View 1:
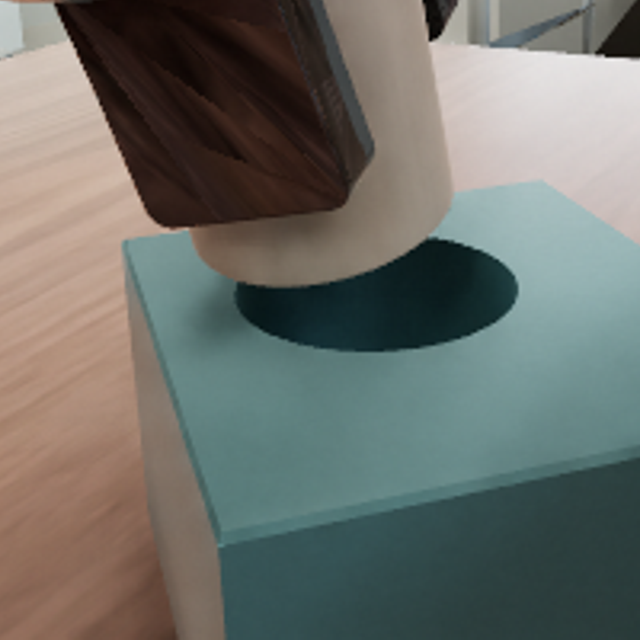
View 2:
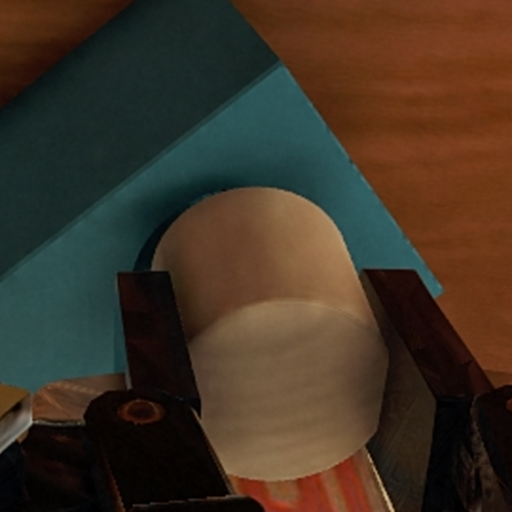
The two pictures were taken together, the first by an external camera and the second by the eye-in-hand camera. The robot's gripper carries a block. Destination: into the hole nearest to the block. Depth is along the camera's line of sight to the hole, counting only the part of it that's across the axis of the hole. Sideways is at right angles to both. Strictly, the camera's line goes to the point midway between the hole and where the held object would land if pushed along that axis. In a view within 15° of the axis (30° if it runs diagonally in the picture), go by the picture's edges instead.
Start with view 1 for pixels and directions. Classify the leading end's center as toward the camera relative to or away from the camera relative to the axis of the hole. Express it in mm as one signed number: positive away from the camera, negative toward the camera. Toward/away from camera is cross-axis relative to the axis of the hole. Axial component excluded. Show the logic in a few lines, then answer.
View 1: leading end at (322, 209), hole at (375, 286)
View 2: leading end at (248, 272), hole at (225, 272)
Let g be the gap along the axis, d the offset away from view 1's camera, and s the offset to the right in view 1
s ≈ -5.4 mm
In view 1 it looks 8.4 mm out along the axis: 0.91 g + 0.41 d + 0.01 s = 8.4
In view 2 it looks 2.8 mm across the axis (right is positive): 0.99 d - 0.15 s = 2.8
Solving: g = 8.4 mm, d = 2.0 mm
Final answer: 2.0
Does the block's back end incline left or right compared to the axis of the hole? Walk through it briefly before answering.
Leading end at (322, 209)
10 mm back along its center line: (303, 129)
If it were straight, that would be at (318, 121)
The difference has a component of 14.7 px left
At about 9.49 px/mm, that's 14.7 / 9.49 = 1.5 mm
Its back end leans asin(1.5 / 10) = 9° that way, so its leading end points right
Final answer: left
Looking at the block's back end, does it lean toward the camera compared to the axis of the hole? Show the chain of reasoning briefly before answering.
If it were straight, the block would be seen about 69° from end-on
It's seen about 59° from end-on
Its back end leans 69 - 59 = 10° toward the camera, so its leading end points away from the camera
Final answer: yes
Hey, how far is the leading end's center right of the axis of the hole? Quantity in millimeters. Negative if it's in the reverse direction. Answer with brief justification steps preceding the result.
Leading end at (322, 209), hole at (375, 286)
Gap along the axis ≈ 8.3 mm
Pushed straight in, it lands at (325, 280)
Its miss has a component of 49.2 px left
Scale that way ≈ 9.13 px/mm
Offset = 49.2 / 9.13 = 5.4 mm
Final answer: -5.4
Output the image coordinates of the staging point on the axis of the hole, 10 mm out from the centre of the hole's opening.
(372, 199)
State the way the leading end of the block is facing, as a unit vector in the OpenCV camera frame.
[0.21, 0.87, 0.45]
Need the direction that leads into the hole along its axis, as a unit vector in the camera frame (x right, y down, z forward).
[0.05, 0.96, 0.28]
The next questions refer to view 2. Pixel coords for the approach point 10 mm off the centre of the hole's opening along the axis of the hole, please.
(248, 310)
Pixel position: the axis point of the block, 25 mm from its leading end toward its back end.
(275, 373)
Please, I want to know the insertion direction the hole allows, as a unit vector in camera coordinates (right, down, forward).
[-0.23, -0.59, 0.78]
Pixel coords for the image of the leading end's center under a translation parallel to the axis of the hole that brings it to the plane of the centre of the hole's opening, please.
(228, 241)
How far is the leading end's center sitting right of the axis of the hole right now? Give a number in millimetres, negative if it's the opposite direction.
2.9
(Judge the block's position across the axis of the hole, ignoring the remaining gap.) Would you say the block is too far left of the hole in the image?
No
